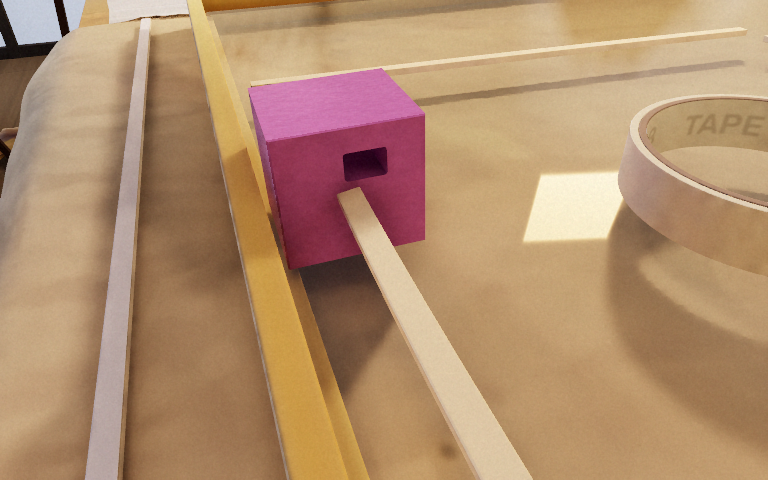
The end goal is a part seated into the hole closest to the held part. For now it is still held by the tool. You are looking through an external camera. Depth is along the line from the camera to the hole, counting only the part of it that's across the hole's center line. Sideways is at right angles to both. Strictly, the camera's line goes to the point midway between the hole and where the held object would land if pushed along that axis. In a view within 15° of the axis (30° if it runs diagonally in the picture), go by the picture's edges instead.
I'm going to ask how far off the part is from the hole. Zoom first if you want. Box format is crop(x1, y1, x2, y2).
crop(300, 110, 470, 280)
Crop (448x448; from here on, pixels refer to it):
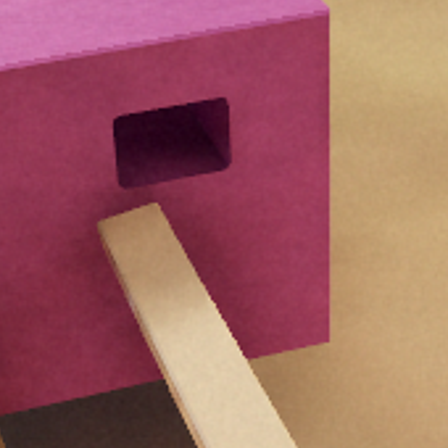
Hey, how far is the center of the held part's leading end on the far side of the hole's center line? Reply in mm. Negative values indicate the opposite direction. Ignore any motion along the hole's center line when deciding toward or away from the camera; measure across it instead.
4.1
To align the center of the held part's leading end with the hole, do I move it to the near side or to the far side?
Near side
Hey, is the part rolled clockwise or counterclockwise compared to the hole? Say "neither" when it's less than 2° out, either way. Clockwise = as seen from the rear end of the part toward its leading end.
Counterclockwise
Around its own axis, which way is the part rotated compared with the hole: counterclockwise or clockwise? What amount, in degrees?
Counterclockwise, 9°
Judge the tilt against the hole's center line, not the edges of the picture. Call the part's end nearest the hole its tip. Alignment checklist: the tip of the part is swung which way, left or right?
left
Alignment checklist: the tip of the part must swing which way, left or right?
right
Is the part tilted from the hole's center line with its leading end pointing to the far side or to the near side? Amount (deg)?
Far side, 2°
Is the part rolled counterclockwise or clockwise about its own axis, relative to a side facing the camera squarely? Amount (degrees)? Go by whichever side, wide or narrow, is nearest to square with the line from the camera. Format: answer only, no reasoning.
Clockwise, 13°
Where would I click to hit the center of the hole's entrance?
(173, 143)
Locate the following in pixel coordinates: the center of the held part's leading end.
(130, 226)
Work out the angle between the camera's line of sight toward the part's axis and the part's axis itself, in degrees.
31°
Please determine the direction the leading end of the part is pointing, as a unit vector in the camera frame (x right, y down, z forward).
[-0.32, -0.50, 0.80]
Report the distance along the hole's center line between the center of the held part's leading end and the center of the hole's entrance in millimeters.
1.9 mm
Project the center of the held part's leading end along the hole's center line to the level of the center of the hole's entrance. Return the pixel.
(125, 216)
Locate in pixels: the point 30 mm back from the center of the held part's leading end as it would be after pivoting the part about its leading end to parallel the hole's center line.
(232, 420)
